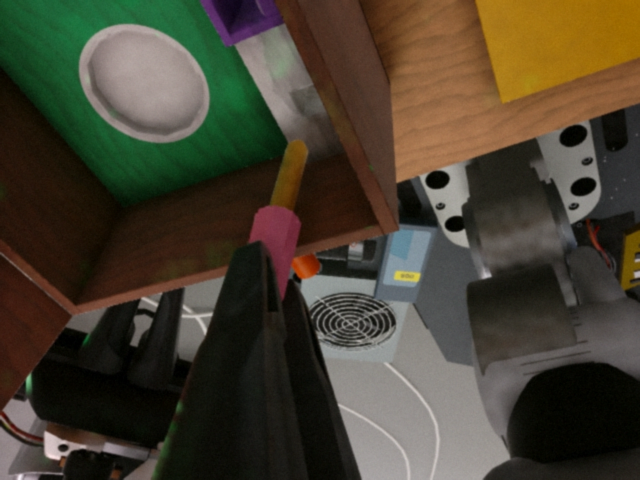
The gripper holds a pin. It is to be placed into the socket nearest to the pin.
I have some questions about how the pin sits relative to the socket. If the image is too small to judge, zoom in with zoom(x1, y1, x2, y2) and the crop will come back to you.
zoom(190, 30, 380, 220)
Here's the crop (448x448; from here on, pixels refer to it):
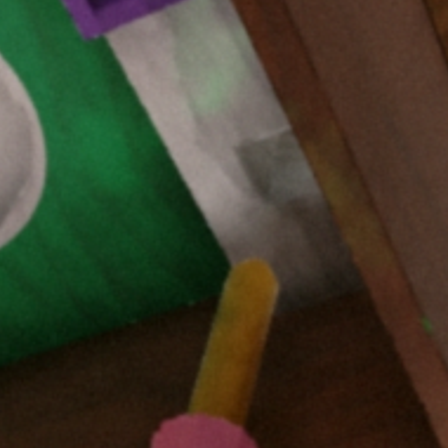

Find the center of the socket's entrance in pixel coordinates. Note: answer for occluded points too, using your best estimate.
[282, 165]

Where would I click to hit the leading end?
[256, 267]

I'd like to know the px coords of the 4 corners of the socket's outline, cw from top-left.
[236, 147], [300, 124], [328, 183], [265, 205]

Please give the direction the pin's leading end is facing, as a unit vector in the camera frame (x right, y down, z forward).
[0.15, -0.77, 0.62]

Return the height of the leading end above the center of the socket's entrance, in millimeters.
8 mm

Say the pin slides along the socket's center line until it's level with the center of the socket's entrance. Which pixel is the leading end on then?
[262, 231]

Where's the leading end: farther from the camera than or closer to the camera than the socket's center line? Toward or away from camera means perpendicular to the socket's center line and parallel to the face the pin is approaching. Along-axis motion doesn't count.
farther

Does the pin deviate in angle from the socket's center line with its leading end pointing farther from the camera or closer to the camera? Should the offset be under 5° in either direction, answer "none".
closer

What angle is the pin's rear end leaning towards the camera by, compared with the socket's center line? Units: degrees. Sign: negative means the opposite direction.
-7

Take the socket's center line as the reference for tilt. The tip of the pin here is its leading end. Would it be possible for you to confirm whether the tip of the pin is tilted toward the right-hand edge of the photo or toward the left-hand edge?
It is tilted toward the right-hand edge.

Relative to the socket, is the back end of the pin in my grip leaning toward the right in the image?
No
